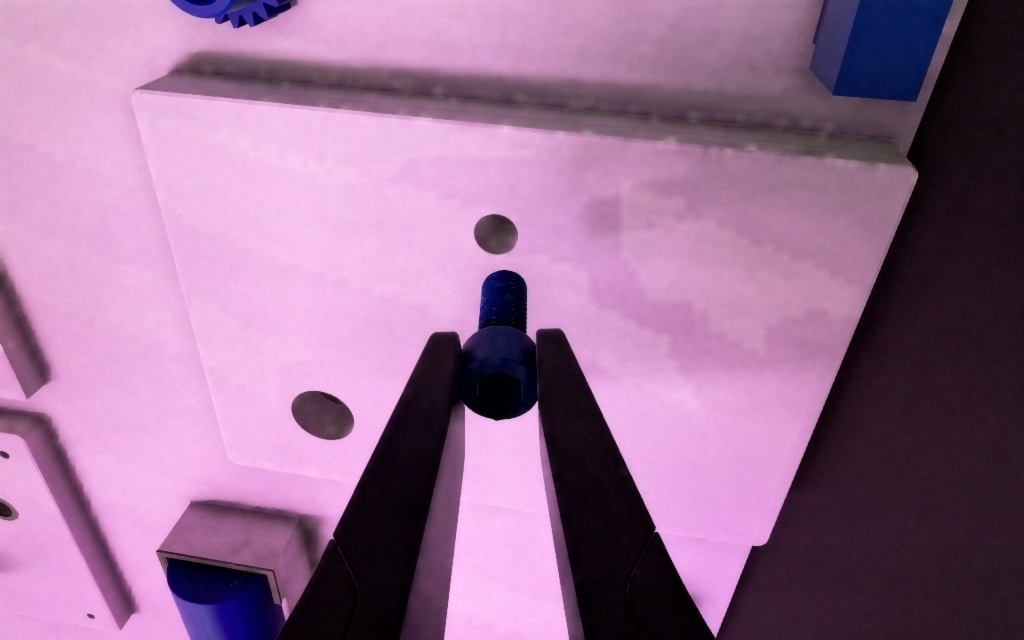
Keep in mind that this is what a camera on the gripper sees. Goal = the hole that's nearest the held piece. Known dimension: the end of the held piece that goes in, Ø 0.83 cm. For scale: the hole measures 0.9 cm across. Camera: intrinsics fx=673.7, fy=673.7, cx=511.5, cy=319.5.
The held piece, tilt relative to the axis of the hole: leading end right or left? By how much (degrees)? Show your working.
Leading end at [504, 287]
20 mm back along its center line: [499, 354]
If it were straight, that would be at [483, 351]
The difference has a component of 16.0 px right
At about 6.22 px/mm, that's 16.0 / 6.22 = 2.6 mm
Its tail end leans asin(2.6 / 20) = 7° that way, so its leading end points left
Answer: Left, 7 degrees

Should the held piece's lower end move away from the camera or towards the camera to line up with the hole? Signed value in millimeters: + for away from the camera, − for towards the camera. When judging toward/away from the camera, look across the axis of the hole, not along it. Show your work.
Leading end at [504, 287], hole at [496, 234]
Gap along the axis ≈ 16.9 mm
Pushed straight in, it lands at [518, 244]
Its miss has a component of 2.0 px away from the camera
Scale that way ≈ 4.3 px/mm
Offset = 2.0 / 4.3 = 0.5 mm
Answer: -0.5
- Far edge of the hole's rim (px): [489, 253]
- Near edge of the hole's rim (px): [502, 216]
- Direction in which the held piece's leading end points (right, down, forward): [0.03, -0.58, 0.81]
